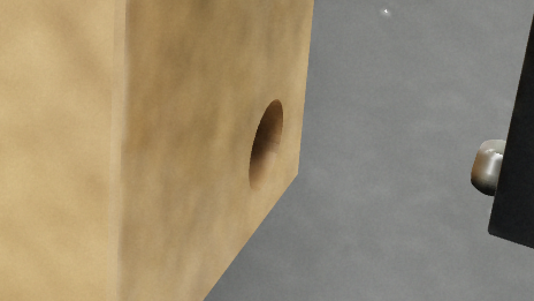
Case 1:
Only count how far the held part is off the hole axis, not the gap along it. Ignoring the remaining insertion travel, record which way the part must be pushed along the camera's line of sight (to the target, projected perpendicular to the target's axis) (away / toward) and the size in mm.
Away, 1.7 mm
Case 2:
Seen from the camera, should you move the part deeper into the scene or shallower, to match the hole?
Deeper
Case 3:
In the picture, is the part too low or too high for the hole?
It's too high in the picture.
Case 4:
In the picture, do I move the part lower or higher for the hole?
Move it lower in the picture.
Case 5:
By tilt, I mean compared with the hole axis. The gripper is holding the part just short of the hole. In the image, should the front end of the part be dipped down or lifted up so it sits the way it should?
down
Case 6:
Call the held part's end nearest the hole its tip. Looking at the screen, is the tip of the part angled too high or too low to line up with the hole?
Too high
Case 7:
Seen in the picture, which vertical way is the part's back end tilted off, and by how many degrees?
Down, 3°
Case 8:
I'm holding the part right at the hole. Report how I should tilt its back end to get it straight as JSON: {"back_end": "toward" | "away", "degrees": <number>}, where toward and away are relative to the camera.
{"back_end": "toward", "degrees": 2}
